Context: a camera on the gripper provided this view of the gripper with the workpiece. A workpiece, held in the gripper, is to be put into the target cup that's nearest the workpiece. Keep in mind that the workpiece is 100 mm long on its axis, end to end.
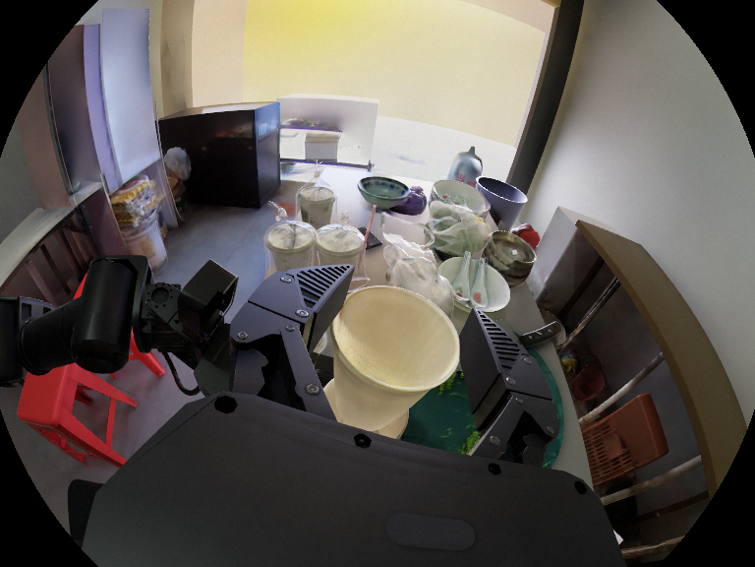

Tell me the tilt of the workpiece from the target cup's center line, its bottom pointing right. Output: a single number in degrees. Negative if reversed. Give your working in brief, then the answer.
Bottom at [366, 403]
50 mm back along its center line: [379, 374]
If it were straight, that would be at [373, 378]
The difference has a component of 5.0 px right
At about 1.41 px/mm, that's 5.0 / 1.41 = 3.5 mm
Its rear end leans asin(3.5 / 50) = 4° that way, so its bottom points left
=> -4
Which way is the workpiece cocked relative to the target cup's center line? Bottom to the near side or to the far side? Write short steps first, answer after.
If it were straight, the workpiece would be seen about 22° from end-on
It's seen about 28° from end-on
Its rear end leans 28 - 22 = 6° to the far side, so its bottom points to the near side
=> near side
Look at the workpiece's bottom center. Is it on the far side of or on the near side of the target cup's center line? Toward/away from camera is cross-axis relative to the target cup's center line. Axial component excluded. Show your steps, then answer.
Bottom at [366, 403], target cup at [363, 408]
Gap along the axis ≈ 3.9 mm
Pushed straight in, it lands at [365, 405]
Its miss has a component of 4.2 px to the far side
Scale that way ≈ 1.05 px/mm
Offset = 4.2 / 1.05 = 4.0 mm
=> far side
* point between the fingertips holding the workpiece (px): [408, 301]
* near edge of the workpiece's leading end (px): [359, 430]
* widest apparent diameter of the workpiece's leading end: 61 px
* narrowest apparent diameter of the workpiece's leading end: 52 px
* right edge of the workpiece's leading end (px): [395, 411]
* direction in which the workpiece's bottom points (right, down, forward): [-0.22, 0.76, 0.62]
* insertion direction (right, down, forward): [-0.13, 0.72, 0.68]
